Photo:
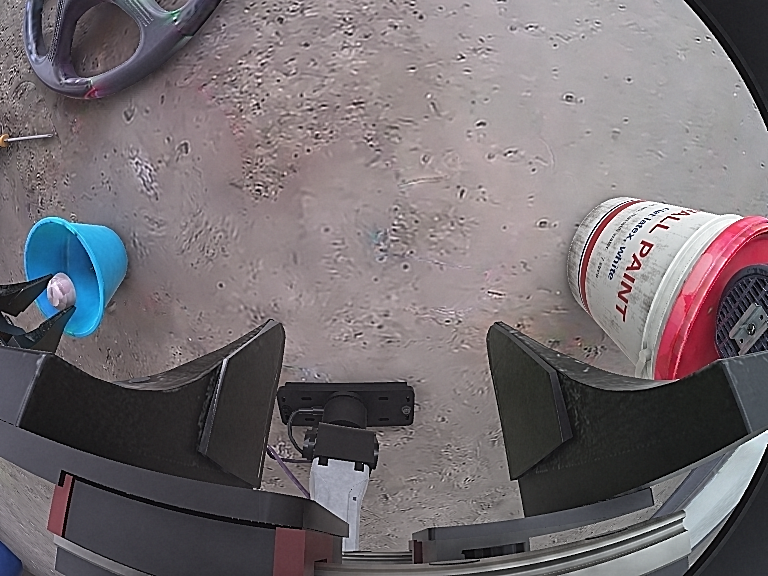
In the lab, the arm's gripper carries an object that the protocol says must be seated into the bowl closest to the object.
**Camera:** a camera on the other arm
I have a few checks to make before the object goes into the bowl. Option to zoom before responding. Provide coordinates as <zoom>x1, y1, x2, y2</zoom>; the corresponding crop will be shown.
<zoom>20, 190, 210, 380</zoom>
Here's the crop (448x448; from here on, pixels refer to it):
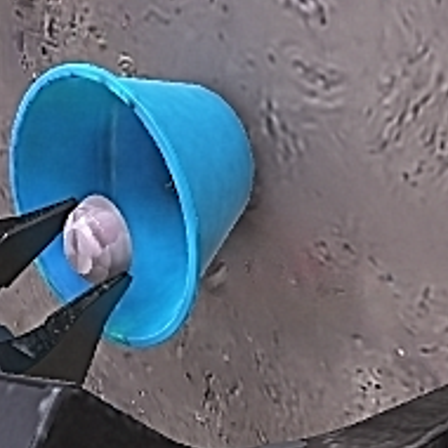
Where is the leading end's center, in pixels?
[104, 239]
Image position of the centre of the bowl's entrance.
[110, 204]
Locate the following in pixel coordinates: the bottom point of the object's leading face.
[121, 281]
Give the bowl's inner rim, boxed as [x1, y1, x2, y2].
[37, 81, 197, 318]
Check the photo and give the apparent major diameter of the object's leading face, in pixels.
91 px
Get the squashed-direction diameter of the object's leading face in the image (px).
51 px
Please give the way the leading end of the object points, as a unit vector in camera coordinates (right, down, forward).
[-0.01, -0.29, 0.96]
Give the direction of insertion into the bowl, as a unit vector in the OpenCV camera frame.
[-0.02, -0.36, 0.93]
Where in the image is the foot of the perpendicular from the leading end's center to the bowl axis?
[95, 212]
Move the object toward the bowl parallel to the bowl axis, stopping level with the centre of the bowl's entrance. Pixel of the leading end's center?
[118, 230]
